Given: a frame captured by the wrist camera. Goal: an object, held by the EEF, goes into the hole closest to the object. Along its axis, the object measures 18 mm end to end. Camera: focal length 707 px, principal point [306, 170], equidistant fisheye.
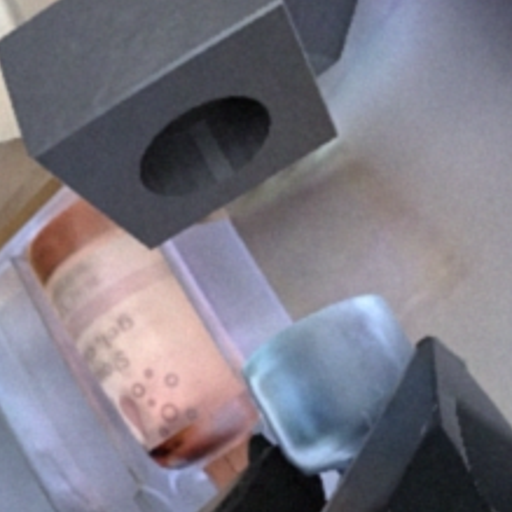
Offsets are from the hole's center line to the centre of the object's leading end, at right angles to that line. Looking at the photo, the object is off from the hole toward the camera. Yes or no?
Yes

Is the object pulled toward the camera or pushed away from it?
pulled
